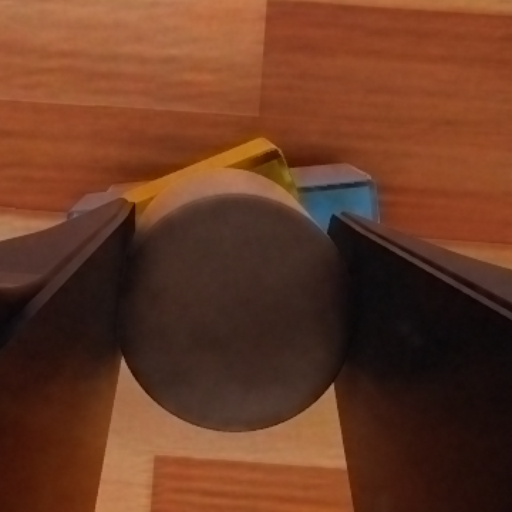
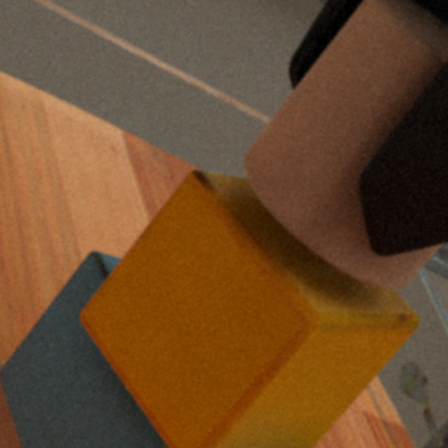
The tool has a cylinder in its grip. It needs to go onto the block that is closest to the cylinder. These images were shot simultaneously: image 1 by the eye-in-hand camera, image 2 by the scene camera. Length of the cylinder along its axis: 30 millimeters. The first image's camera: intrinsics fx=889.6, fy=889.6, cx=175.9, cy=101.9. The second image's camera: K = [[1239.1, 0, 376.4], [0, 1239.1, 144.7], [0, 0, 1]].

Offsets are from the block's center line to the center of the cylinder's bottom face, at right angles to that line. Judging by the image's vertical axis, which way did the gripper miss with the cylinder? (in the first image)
Up
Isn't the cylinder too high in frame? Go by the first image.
Yes
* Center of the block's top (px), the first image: (227,266)
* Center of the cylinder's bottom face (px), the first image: (223,262)
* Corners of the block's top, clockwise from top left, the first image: (105,216), (280,145), (349,316), (175,386)
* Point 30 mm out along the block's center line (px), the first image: (236,316)
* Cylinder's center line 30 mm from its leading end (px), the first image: (233,313)
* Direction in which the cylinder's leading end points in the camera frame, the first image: [0.01, -0.03, 1.00]
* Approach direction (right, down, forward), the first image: [0.02, -0.02, 1.00]
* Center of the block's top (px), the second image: (312,245)
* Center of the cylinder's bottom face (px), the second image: (325,219)
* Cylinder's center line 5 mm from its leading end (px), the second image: (347,193)
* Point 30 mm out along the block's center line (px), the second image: (444,83)
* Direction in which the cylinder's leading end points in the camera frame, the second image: [-0.61, 0.75, 0.25]
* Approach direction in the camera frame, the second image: [-0.61, 0.75, 0.25]
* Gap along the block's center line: 5 mm
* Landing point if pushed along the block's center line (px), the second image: (305,244)
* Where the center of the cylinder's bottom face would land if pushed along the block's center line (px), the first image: (222,256)
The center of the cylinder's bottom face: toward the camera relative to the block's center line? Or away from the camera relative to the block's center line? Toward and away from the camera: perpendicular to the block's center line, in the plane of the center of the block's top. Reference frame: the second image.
Toward
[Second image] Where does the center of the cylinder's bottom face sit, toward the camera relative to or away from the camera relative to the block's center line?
Toward
